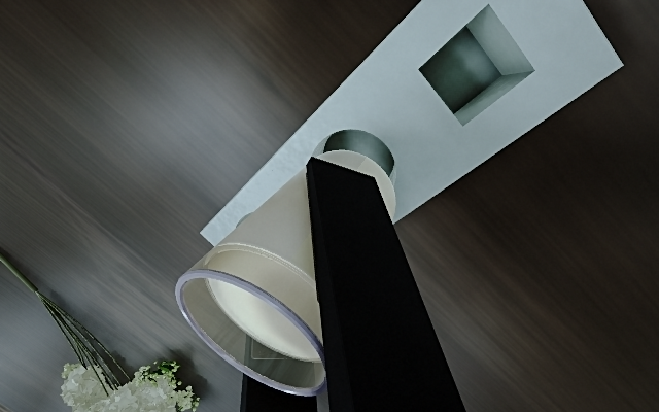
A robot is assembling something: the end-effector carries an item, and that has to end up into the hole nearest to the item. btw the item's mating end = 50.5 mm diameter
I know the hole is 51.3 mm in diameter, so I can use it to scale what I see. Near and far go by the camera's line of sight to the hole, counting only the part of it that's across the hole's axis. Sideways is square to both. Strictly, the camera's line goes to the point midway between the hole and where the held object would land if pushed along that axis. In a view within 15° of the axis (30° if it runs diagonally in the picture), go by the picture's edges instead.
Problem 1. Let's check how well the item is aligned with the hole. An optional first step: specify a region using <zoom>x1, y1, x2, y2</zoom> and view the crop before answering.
<zoom>170, 22, 560, 412</zoom>
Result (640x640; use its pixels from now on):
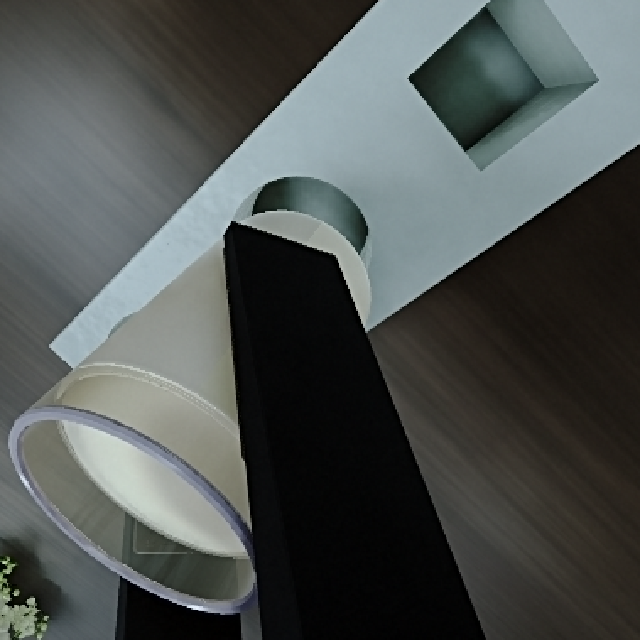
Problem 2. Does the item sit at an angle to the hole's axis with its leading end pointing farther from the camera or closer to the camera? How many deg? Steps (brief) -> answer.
If it were straight, the item would be seen about 22° from end-on
It's seen about 36° from end-on
Its tail end leans 36 - 22 = 14° farther from the camera, so its leading end points closer to the camera
So: closer, 14 degrees
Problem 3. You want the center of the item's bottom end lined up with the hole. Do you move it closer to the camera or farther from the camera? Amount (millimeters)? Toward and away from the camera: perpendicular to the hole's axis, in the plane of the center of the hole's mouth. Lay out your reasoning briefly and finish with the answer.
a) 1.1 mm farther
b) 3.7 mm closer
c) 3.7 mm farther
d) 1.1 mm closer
Leading end at (291, 284), hole at (297, 250)
Gap along the axis ≈ 22.4 mm
Pushed straight in, it lands at (300, 262)
Its miss has a component of 9.9 px farther from the camera
Scale that way ≈ 2.68 px/mm
Offset = 9.9 / 2.68 = 3.7 mm
So: b
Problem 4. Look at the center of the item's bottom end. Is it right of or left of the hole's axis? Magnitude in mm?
right, 2.8 mm
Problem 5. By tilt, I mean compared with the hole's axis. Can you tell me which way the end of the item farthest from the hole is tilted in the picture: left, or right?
Left
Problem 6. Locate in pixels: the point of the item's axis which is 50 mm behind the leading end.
(218, 390)
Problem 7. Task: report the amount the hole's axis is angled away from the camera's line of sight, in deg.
17 degrees
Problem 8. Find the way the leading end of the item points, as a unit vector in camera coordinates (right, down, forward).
[0.39, -0.52, 0.76]
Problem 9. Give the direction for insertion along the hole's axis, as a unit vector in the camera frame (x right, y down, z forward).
[0.20, -0.38, 0.90]
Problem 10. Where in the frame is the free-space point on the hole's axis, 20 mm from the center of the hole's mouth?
(289, 268)
